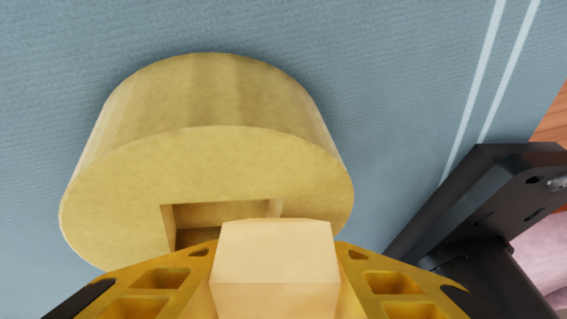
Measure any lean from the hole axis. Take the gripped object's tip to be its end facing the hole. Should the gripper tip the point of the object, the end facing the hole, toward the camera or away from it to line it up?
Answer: Toward the camera
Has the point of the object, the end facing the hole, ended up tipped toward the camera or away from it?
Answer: Away from it
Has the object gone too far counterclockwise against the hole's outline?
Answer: Yes
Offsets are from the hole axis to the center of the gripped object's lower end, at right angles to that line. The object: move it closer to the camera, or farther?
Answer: Closer
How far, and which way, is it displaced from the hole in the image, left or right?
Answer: 18 mm right
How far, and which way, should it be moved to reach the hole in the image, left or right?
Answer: 18 mm left
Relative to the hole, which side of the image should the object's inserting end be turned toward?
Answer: Left
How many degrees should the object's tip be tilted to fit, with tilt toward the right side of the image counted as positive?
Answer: -11°
